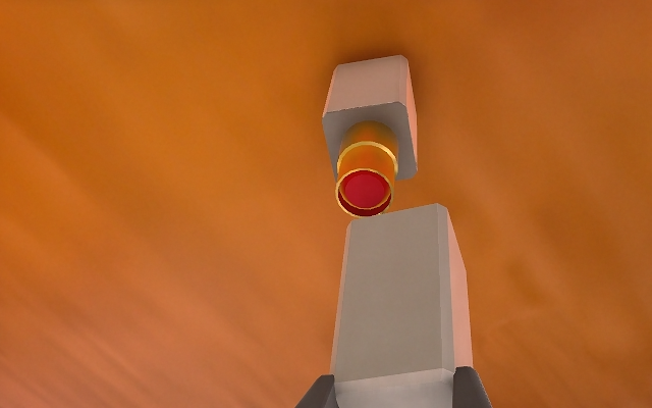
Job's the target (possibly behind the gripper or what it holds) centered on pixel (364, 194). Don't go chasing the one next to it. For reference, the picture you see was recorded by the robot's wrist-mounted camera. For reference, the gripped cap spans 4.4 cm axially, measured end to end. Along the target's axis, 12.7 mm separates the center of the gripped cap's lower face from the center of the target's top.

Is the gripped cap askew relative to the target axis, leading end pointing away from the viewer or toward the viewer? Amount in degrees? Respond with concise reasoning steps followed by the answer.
If it were straight, the gripped cap would be seen about 35° from end-on
It's seen about 41° from end-on
Its tail end leans 41 - 35 = 6° away from the viewer, so its leading end points toward the viewer
Final answer: 6 deg toward

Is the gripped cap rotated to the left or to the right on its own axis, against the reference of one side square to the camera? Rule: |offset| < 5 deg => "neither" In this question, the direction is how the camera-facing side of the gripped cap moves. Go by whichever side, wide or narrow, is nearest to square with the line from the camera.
Left

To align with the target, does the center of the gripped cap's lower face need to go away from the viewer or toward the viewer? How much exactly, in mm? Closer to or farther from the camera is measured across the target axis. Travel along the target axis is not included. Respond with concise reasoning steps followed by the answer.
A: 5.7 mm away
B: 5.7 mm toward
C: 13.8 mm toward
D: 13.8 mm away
Leading end at x=407, y=250, target at x=364, y=194
Gap along the axis ≈ 12.7 mm
Pushed straight on, it lands at x=407, y=218
Its miss has a component of 21.5 px away from the viewer
Scale that way ≈ 3.77 px/mm
Offset = 21.5 / 3.77 = 5.7 mm
Final answer: B

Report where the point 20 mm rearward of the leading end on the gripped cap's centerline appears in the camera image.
x=406, y=318

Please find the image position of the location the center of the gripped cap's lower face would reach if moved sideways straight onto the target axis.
x=361, y=224
